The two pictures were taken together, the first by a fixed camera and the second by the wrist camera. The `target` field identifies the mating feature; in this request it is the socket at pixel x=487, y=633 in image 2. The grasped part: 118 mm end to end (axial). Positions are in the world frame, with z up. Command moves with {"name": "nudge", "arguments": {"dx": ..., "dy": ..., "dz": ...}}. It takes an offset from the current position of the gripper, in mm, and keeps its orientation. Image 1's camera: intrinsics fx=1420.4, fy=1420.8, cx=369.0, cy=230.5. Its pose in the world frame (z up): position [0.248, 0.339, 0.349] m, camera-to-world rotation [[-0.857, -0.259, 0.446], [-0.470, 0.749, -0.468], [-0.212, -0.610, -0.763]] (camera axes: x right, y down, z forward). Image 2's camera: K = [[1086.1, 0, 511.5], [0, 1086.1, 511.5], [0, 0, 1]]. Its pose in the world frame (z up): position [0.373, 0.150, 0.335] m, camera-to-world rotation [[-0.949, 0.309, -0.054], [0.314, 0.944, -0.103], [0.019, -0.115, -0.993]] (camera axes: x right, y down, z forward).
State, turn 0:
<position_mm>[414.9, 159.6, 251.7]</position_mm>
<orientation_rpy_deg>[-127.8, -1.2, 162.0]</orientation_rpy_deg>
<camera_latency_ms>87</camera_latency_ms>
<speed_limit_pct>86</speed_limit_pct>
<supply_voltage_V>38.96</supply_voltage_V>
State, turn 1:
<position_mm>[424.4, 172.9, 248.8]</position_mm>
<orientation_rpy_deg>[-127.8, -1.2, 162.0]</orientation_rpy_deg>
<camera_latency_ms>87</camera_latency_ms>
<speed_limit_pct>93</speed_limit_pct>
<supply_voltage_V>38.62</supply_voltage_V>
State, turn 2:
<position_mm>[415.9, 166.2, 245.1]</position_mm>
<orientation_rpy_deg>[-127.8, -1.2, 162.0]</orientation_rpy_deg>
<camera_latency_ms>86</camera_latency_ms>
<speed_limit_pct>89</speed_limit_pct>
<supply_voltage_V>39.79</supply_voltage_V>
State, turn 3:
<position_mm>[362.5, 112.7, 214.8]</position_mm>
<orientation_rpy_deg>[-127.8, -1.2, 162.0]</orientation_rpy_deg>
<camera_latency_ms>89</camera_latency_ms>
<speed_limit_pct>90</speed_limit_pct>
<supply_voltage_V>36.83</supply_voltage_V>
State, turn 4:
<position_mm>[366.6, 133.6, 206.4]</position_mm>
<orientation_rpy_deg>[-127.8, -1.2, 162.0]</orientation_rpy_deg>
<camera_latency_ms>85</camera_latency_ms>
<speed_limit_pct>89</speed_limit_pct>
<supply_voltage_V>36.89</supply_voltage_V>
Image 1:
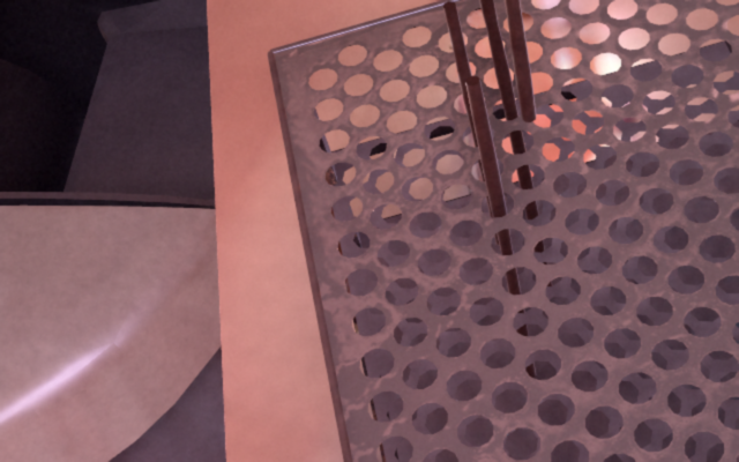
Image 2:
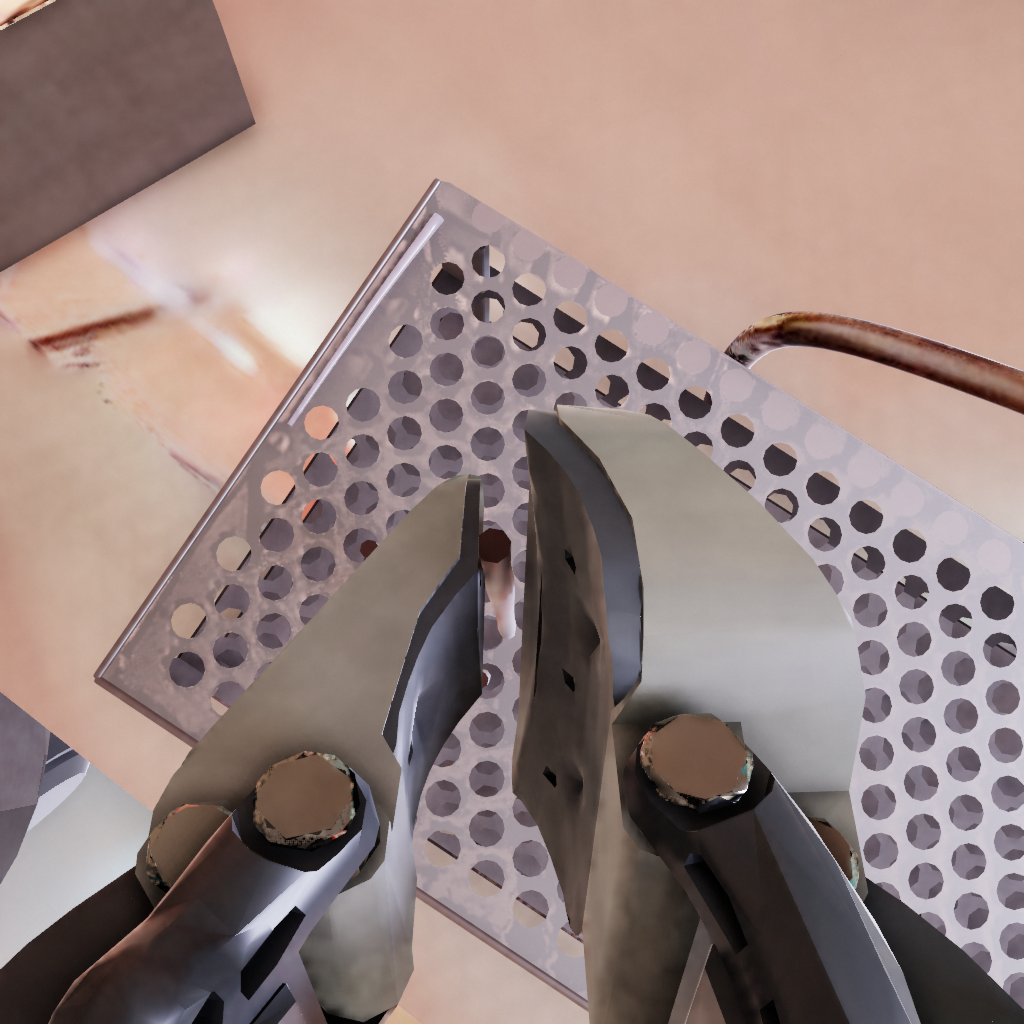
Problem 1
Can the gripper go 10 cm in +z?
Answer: {"name": "nudge", "arguments": {"dx": 0.0, "dy": 0.0, "dz": 100.0}}
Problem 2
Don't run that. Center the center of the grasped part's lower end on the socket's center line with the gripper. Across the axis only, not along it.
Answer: {"name": "nudge", "arguments": {"dx": 4.2, "dy": -1.2, "dz": 0.0}}
